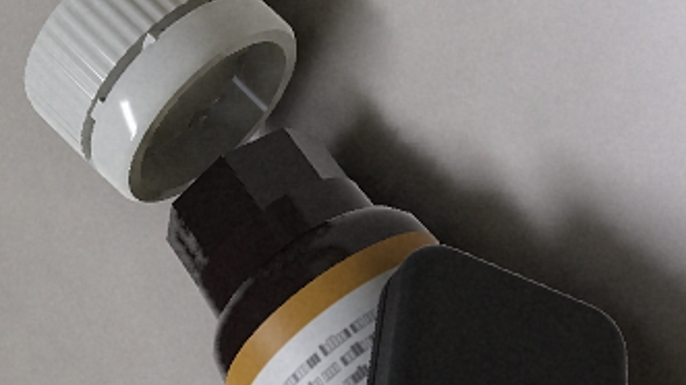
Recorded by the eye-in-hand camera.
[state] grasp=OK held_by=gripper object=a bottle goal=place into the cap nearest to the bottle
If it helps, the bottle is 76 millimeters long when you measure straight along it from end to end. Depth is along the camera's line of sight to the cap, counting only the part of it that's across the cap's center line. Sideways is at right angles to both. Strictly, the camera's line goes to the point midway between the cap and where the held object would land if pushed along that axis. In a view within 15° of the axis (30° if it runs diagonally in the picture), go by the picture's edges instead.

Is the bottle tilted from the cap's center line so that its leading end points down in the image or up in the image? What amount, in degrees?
up, 10°
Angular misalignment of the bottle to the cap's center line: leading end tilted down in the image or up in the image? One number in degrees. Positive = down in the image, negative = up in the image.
-10
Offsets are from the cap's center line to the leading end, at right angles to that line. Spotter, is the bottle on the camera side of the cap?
No
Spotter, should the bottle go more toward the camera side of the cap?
Yes
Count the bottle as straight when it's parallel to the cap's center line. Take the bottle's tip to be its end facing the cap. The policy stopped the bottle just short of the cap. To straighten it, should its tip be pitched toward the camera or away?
Its tip should be pitched toward the camera.
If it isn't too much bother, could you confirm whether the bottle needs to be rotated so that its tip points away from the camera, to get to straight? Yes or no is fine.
No
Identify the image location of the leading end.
[242, 187]
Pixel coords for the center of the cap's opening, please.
[215, 117]
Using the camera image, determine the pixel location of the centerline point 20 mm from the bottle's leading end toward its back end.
[356, 343]
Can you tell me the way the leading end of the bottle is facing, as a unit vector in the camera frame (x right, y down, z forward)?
[-0.59, -0.72, 0.36]
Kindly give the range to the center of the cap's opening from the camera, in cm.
13.1 cm
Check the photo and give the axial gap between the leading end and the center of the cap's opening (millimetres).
4.4 mm
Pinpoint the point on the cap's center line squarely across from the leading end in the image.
[247, 146]
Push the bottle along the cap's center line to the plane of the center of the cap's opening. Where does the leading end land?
[212, 158]
